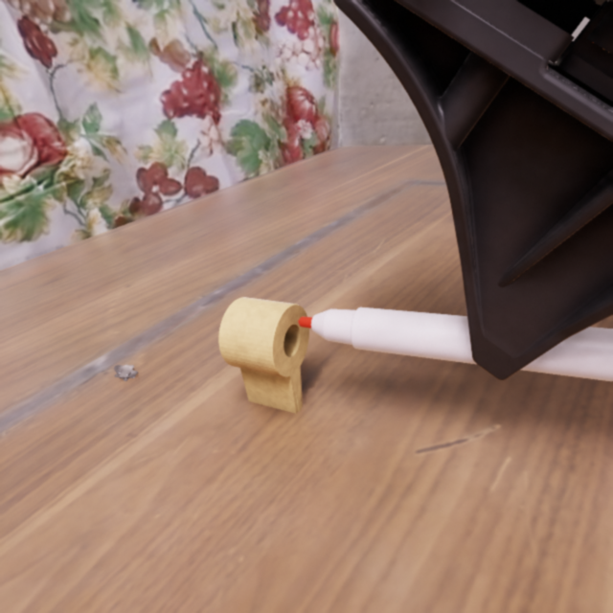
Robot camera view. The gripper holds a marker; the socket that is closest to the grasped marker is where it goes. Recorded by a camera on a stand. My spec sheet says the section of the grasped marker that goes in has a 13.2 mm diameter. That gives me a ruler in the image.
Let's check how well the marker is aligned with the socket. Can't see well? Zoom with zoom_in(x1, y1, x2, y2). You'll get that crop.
zoom_in(250, 220, 430, 400)
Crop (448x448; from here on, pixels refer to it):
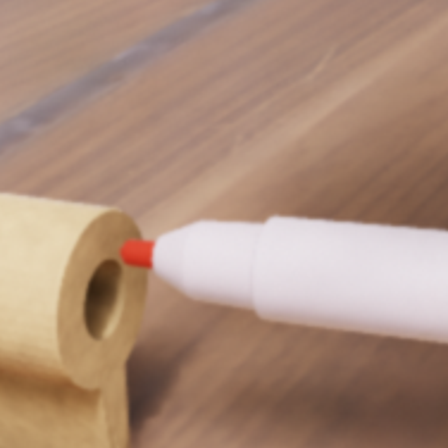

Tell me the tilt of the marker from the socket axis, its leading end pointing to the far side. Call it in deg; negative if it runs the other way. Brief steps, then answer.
Leading end at (118, 251)
50 mm back along its center line: (413, 283)
If it were straight, that would be at (410, 295)
The difference has a component of 1.4 px to the far side
At about 1.61 px/mm, that's 1.4 / 1.61 = 0.9 mm
Its back end leans asin(0.9 / 50) = 1° that way, so its leading end points to the near side
=> -1

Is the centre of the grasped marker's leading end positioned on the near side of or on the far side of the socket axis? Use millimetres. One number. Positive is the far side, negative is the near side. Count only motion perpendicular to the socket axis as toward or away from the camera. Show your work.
Leading end at (118, 251), socket at (105, 299)
Gap along the axis ≈ 3.3 mm
Pushed straight in, it lands at (101, 248)
Its miss has a component of 12.2 px to the near side
Scale that way ≈ 2.8 px/mm
Offset = 12.2 / 2.8 = 4.4 mm
=> -4.4

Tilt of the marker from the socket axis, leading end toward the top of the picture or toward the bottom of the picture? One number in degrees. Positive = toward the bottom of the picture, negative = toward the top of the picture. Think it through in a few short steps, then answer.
Leading end at (118, 251)
50 mm back along its center line: (413, 283)
If it were straight, that would be at (410, 295)
The difference has a component of 12.0 px toward the top of the picture
At about 6.7 px/mm, that's 12.0 / 6.7 = 1.8 mm
Its back end leans asin(1.8 / 50) = 2° that way, so its leading end points toward the bottom of the picture
=> 2
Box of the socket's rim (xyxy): [83, 258, 125, 340]
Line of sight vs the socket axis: 61 degrees
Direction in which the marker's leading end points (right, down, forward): [-0.89, -0.08, 0.44]
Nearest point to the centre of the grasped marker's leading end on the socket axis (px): (121, 302)
